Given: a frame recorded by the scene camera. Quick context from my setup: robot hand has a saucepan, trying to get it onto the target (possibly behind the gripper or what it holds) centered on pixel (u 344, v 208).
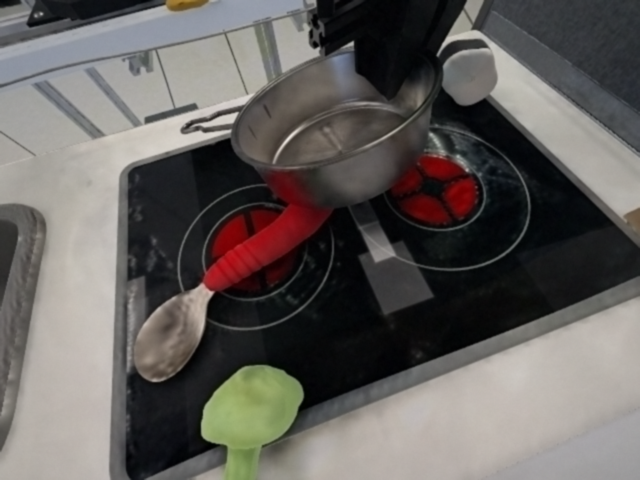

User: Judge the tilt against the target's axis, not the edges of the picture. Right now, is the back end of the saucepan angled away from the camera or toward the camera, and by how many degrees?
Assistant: Away from the camera, 8 degrees
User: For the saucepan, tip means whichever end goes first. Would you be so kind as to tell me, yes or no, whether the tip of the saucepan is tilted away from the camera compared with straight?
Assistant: No
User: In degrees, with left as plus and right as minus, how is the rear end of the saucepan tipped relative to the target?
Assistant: +14°
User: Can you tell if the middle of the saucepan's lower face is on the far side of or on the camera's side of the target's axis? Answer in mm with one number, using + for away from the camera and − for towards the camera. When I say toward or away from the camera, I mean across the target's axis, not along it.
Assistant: 22
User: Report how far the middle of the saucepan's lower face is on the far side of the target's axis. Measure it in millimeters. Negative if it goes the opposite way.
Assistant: 22
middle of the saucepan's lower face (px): (340, 151)
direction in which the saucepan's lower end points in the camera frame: [0.30, 0.54, 0.79]
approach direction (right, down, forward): [0.07, 0.43, 0.90]
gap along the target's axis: 24 mm
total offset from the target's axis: 22 mm
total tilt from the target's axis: 16°
